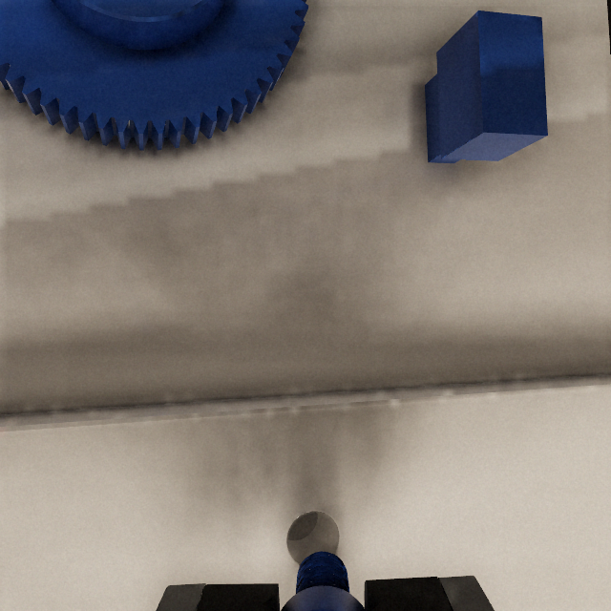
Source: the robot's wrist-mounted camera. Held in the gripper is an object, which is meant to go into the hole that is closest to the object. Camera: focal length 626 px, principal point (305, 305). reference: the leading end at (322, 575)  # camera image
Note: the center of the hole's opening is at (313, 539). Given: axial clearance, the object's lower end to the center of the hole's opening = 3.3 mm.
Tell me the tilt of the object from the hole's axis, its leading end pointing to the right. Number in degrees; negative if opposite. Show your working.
Leading end at (322, 575)
10 mm back along its center line: (322, 601)
If it were straight, that would be at (340, 600)
The difference has a component of 16.9 px to the left
At about 6.53 px/mm, that's 16.9 / 6.53 = 2.6 mm
Its back end leans asin(2.6 / 10) = 15° that way, so its leading end points to the right
=> +15
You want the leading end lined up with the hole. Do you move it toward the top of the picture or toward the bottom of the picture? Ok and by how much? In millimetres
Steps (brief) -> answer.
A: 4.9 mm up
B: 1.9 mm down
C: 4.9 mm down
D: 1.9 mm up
Leading end at (322, 575), hole at (313, 539)
Gap along the axis ≈ 3.3 mm
Pushed straight in, it lands at (317, 568)
Its miss has a component of 29.8 px toward the bottom of the picture
Scale that way ≈ 6.04 px/mm
Offset = 29.8 / 6.04 = 4.9 mm
=> A
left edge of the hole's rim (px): (287, 541)
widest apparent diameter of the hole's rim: 55 px
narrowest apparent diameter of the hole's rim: 50 px
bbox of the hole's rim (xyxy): [287, 512, 338, 566]
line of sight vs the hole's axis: 22°
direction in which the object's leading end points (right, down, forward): [0.02, 0.06, 1.00]
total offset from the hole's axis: 5.0 mm
